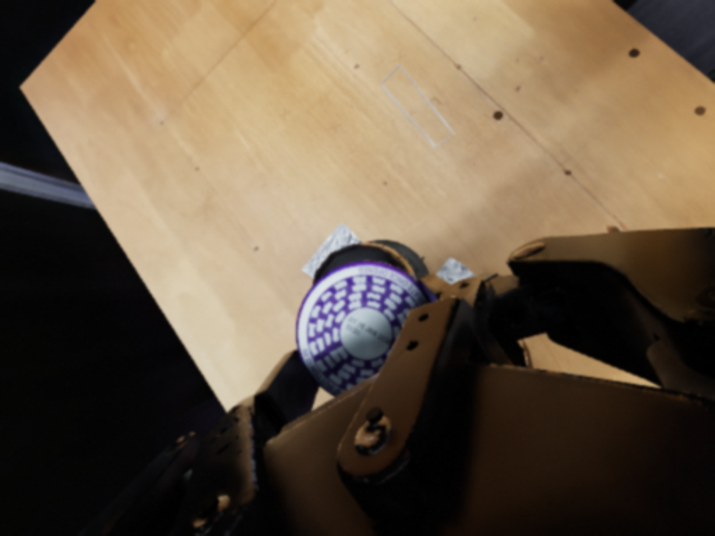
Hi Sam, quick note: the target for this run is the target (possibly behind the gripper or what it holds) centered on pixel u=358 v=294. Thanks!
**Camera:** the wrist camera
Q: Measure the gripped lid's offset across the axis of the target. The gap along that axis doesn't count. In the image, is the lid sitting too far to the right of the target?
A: Yes
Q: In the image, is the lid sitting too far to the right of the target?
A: Yes
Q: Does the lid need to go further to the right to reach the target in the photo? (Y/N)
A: N
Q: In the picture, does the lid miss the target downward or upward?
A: It misses downward in the picture.
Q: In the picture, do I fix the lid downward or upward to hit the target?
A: Fix it upward in the picture.
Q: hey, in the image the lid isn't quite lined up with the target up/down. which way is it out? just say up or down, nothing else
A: down
